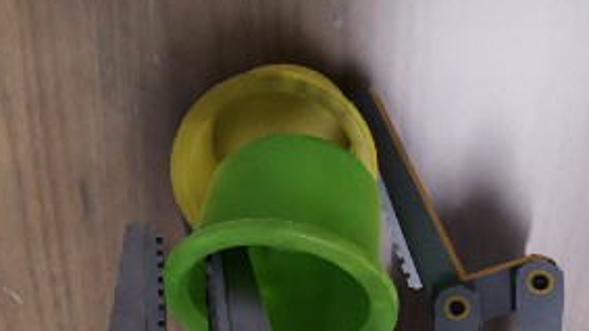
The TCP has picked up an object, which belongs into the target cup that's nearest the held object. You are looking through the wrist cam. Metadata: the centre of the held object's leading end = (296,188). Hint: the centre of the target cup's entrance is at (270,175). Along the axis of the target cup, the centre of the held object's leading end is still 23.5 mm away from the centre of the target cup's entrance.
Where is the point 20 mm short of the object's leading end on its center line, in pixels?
(284,254)
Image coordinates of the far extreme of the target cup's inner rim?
(254,249)
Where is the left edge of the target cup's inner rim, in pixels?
(187,158)
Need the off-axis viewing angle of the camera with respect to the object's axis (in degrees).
48
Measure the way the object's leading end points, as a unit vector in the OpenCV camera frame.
[0.24, -0.79, 0.57]
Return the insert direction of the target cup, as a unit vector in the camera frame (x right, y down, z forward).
[0.23, -0.46, 0.86]
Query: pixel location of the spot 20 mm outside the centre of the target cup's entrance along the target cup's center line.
(263,204)
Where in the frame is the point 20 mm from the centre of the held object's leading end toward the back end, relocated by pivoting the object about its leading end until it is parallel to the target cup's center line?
(290,223)
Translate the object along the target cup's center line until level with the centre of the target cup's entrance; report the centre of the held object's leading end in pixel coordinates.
(301,155)
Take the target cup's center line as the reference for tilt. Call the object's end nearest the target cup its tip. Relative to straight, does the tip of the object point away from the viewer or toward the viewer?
toward
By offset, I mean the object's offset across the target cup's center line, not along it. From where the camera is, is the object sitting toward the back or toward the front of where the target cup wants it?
front
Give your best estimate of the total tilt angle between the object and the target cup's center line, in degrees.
26
